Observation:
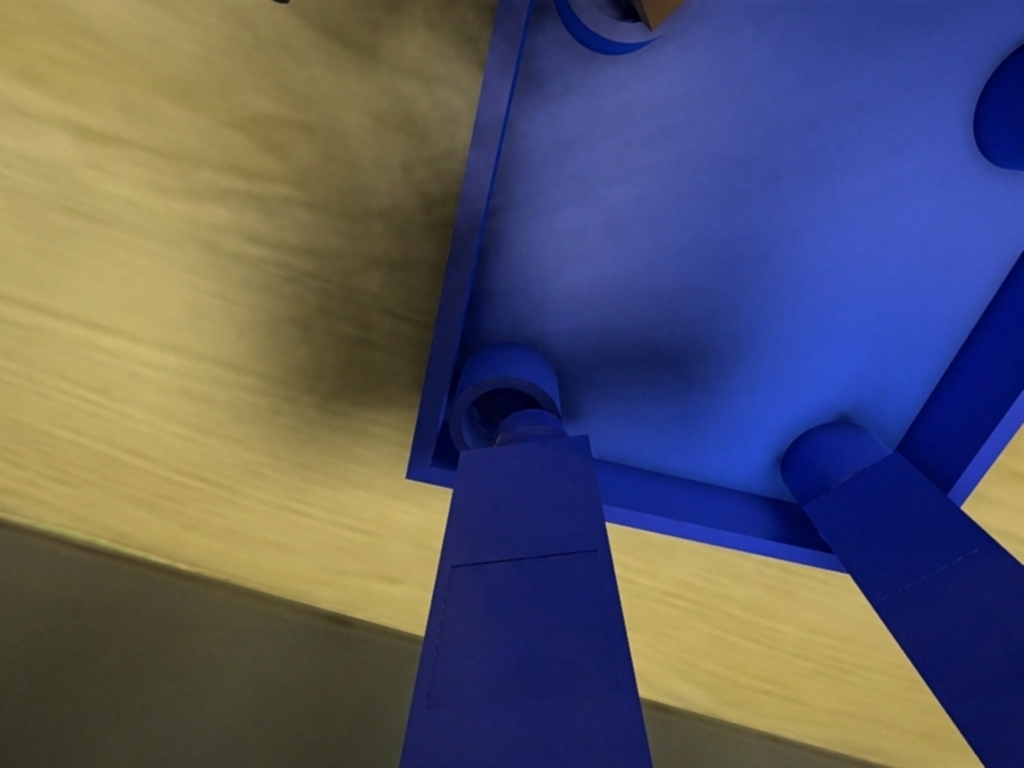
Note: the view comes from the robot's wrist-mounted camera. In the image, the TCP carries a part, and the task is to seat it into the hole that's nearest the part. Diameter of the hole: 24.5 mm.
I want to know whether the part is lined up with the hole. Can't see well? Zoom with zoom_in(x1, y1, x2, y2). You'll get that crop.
zoom_in(320, 290, 710, 680)
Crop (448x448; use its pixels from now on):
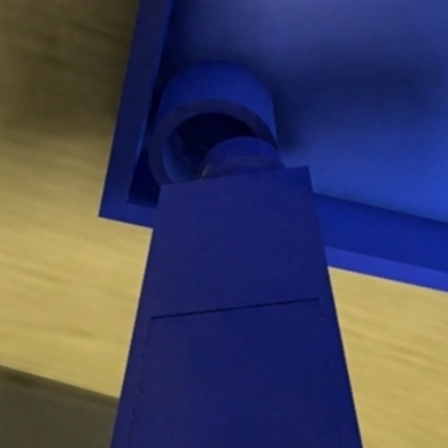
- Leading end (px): (243, 171)
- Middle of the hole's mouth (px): (213, 158)
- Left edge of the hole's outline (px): (162, 156)
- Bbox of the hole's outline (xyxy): [162, 112, 263, 200]
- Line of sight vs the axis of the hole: 30 deg
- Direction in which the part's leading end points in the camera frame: [0.02, -0.44, 0.90]
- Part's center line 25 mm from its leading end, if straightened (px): (244, 234)
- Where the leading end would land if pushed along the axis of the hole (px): (243, 168)
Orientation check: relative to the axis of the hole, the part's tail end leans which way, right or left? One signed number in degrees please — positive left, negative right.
0
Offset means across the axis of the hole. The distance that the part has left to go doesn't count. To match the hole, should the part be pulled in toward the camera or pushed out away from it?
Pulled in
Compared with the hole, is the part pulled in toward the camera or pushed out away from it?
Pushed out
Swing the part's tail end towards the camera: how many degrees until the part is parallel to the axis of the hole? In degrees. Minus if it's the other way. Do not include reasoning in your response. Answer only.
0
